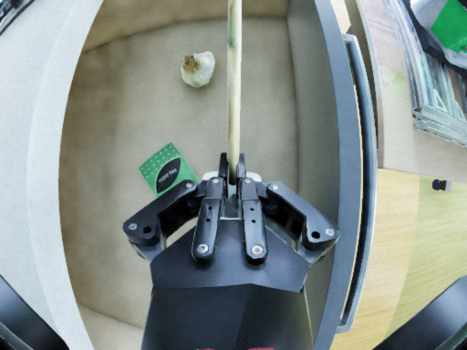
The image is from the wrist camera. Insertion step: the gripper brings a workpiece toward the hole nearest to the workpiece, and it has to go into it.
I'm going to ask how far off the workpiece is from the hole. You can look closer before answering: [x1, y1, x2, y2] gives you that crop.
[170, 70, 330, 230]
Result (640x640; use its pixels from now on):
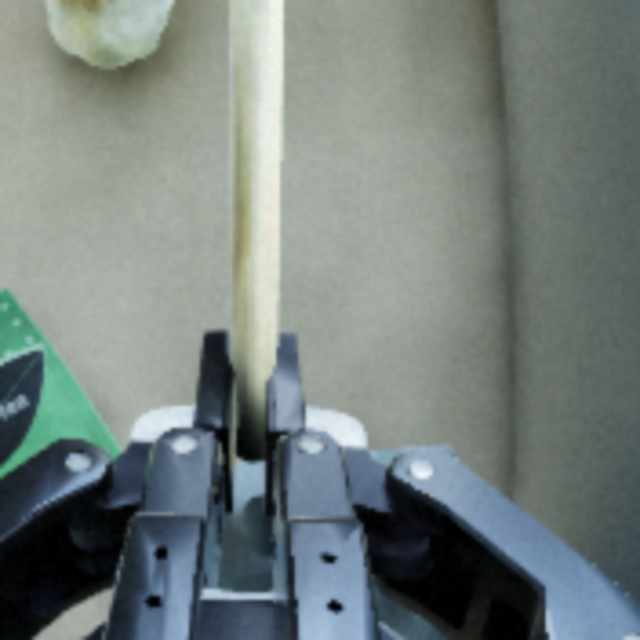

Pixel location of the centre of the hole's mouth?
[266, 524]

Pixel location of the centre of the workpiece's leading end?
[251, 449]

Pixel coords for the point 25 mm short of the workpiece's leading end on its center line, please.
[253, 337]

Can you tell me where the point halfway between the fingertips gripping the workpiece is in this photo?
[250, 368]

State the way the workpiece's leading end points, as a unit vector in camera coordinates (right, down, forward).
[-0.01, 0.95, 0.32]

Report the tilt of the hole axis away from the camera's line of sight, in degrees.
56

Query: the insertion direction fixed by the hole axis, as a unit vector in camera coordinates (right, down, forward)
[0.05, 0.89, 0.45]

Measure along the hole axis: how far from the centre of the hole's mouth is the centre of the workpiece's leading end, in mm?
20 mm

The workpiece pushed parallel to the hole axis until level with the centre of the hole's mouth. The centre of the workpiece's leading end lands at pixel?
[256, 524]

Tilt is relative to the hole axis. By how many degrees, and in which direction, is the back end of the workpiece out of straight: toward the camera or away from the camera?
8°, away from the camera

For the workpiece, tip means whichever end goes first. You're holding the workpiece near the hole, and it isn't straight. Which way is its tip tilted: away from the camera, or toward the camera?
toward

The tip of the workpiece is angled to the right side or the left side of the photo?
It is angled to the left side.

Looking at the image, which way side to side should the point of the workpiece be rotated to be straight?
Right
